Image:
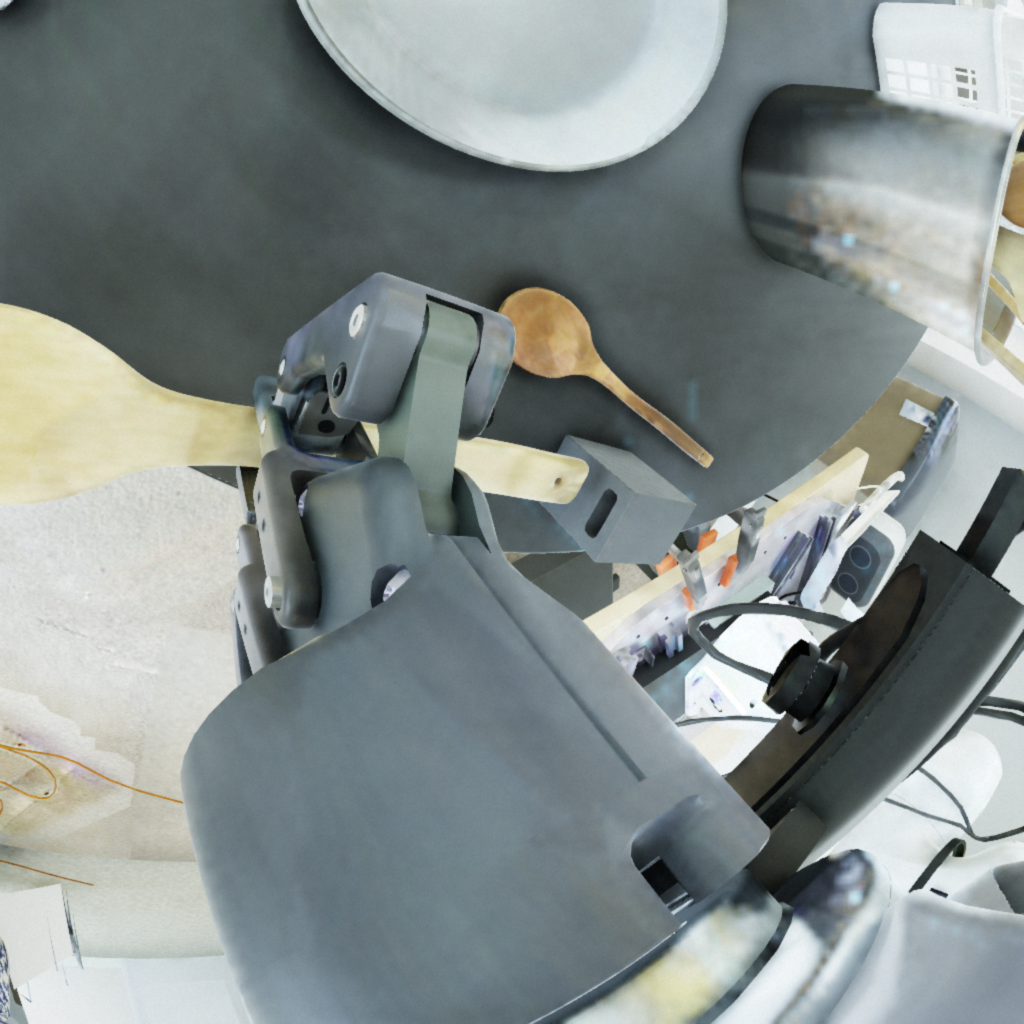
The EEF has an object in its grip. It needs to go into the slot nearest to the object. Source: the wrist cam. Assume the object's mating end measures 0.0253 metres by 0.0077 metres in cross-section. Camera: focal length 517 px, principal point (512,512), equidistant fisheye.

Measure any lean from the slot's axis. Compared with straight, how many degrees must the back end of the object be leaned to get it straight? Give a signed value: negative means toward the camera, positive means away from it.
+5°

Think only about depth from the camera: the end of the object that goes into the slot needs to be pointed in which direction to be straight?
Toward the camera

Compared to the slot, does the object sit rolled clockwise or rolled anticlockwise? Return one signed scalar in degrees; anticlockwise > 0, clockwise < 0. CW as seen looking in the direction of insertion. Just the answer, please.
-1

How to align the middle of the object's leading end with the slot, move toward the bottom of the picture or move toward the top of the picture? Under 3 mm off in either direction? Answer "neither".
Down

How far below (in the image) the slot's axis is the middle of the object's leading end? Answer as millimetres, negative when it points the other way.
-13.8

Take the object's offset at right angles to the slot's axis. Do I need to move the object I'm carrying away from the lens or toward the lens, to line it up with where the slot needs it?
I need to move it toward the lens.

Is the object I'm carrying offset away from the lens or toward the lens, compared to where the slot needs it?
It's offset away from the lens.

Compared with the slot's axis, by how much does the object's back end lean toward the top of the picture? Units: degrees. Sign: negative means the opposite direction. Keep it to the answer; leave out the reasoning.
-1

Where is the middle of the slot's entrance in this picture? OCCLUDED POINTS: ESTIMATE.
(600,513)

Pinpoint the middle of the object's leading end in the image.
(579,482)

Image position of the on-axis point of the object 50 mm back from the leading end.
(505,472)

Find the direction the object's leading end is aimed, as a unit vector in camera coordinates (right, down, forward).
[0.73, 0.05, 0.68]

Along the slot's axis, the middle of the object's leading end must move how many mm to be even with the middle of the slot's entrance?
15.1 mm

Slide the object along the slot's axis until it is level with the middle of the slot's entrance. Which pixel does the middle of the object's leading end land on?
(599,486)

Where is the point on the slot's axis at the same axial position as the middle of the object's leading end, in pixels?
(580,510)
